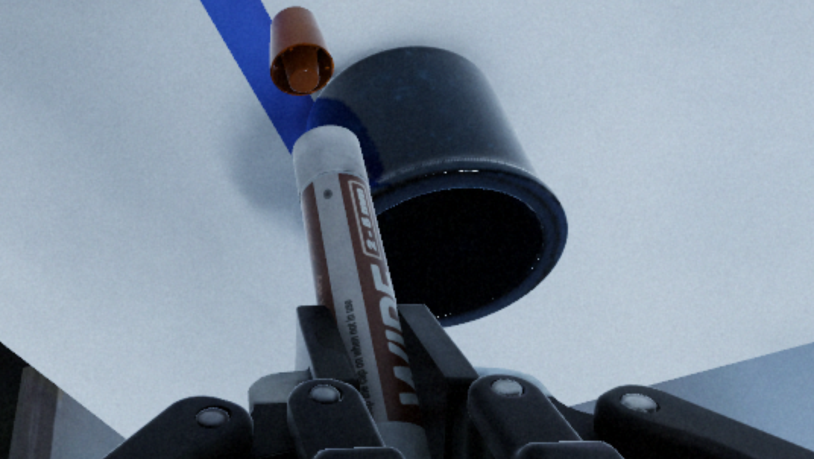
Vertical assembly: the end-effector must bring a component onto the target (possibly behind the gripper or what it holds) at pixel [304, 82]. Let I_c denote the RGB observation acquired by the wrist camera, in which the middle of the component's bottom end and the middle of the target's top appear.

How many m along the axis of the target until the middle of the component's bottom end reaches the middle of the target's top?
0.0254 m
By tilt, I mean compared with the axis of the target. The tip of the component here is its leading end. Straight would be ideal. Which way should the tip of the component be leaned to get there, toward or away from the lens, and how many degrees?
Away from the lens, 2°
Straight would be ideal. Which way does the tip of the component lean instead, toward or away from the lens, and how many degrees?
Toward the lens, 2°
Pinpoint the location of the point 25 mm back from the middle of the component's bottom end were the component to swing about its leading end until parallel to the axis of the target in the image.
(339, 218)
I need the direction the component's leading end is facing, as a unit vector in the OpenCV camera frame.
[-0.06, -0.74, 0.67]
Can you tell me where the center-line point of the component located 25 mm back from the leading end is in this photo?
(339, 221)
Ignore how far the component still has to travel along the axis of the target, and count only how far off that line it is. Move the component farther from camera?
No
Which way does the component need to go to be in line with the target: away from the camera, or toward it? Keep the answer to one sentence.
It needs to go toward the camera.
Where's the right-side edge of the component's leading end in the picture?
(359, 143)
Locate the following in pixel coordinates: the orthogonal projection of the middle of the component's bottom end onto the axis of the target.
(315, 140)
